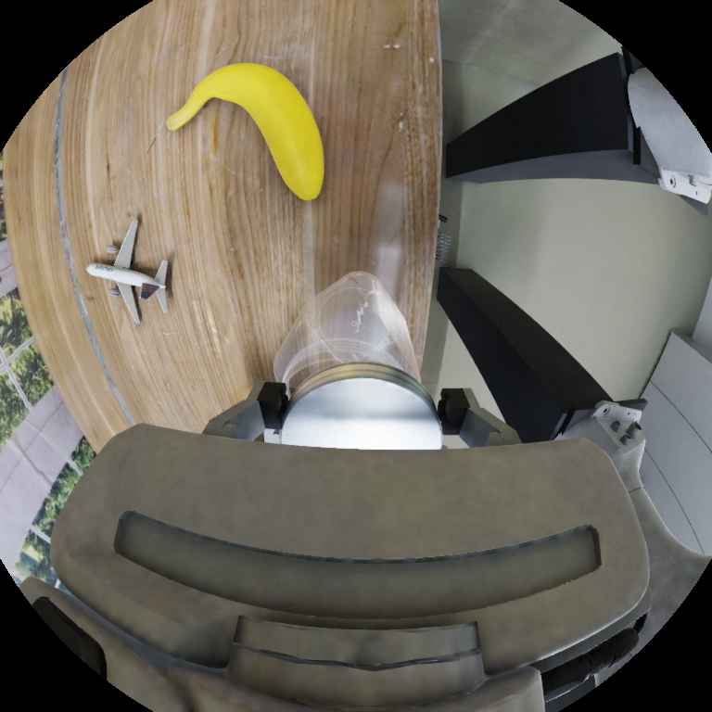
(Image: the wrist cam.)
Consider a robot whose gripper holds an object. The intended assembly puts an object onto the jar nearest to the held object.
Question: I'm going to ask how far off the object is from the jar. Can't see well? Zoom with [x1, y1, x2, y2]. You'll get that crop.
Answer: [160, 240, 450, 530]
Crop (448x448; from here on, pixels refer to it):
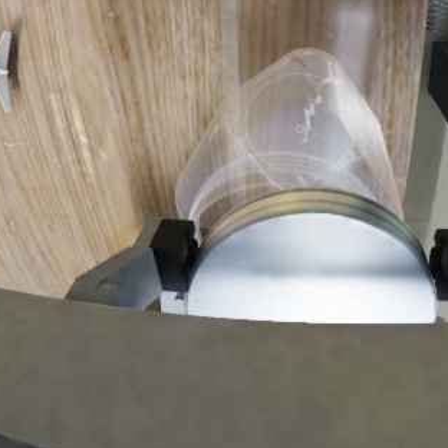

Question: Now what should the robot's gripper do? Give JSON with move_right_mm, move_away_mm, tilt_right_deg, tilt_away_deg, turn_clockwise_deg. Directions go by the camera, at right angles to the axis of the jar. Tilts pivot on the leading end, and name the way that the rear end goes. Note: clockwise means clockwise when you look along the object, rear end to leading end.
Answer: {"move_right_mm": -11.1, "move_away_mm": 0.3, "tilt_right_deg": -1, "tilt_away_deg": 10, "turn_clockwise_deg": 0}

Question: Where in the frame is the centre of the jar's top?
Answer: [281, 269]

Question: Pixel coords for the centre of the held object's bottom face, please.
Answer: [310, 297]

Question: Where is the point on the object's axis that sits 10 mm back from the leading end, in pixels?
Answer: [310, 315]

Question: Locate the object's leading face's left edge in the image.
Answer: [191, 285]

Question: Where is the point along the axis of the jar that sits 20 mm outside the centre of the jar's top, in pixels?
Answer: [277, 309]

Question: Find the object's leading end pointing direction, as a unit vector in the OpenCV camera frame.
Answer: [0.02, -0.36, 0.93]

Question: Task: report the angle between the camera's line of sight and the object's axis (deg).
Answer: 37

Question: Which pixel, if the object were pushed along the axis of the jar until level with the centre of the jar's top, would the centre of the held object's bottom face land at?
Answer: [312, 271]

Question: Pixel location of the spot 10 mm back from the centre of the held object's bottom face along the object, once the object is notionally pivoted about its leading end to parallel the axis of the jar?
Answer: [309, 318]
